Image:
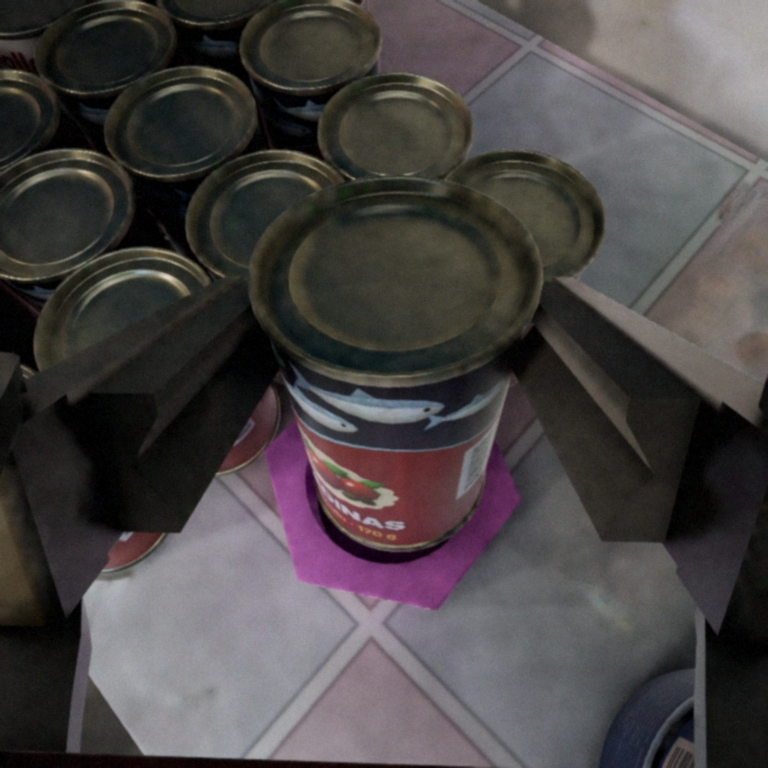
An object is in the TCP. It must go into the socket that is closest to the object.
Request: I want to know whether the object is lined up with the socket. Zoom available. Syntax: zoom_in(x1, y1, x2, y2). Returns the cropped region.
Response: zoom_in(120, 160, 590, 630)
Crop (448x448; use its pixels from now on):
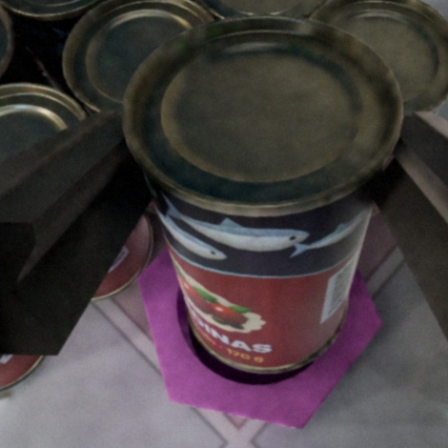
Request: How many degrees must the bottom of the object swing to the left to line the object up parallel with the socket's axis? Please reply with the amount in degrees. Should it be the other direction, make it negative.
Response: 1
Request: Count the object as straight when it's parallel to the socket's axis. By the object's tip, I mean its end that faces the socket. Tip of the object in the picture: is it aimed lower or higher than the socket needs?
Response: lower
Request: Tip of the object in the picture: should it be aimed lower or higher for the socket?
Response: higher
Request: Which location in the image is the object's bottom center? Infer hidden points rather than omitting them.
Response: (265, 293)
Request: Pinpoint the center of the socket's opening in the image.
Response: (257, 299)
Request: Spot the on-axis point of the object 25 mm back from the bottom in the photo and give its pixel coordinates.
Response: (265, 256)
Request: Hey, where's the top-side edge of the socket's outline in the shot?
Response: (256, 224)
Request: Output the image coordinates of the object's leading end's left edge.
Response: (185, 294)
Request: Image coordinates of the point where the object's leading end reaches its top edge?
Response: (265, 226)
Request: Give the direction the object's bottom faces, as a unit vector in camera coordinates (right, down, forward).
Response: [0.03, 0.58, 0.82]
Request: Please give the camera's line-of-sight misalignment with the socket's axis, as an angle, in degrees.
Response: 13
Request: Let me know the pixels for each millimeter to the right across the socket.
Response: 2.8
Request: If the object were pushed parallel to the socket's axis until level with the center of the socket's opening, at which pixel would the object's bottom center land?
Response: (265, 299)
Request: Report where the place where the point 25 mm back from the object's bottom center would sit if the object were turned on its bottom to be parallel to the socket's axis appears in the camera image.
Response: (267, 273)
